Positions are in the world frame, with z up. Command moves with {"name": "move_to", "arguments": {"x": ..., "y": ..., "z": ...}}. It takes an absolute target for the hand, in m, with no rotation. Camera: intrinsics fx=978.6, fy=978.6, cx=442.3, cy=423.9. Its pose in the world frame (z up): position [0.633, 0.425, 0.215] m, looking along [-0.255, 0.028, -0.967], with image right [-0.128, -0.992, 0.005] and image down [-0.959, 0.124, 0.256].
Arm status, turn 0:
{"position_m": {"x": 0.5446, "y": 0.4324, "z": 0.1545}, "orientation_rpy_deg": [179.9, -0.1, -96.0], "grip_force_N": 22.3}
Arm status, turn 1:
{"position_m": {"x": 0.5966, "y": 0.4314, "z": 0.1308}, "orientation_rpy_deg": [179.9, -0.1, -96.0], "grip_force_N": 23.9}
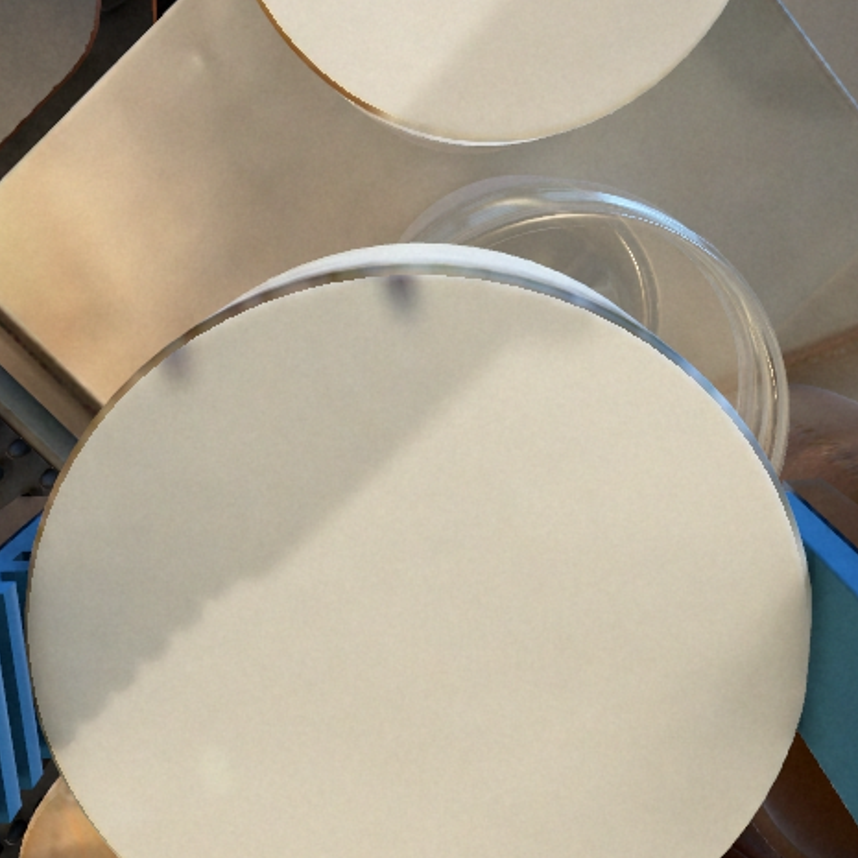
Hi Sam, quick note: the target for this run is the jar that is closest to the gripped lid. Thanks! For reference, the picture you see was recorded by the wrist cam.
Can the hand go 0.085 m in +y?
{"name": "move_to", "arguments": {"x": 0.5966, "y": 0.5164, "z": 0.1308}}
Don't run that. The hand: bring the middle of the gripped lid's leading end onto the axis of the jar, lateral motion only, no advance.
{"name": "move_to", "arguments": {"x": 0.5987, "y": 0.4124, "z": 0.1308}}
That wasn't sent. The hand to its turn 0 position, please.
{"name": "move_to", "arguments": {"x": 0.5446, "y": 0.4324, "z": 0.1545}}
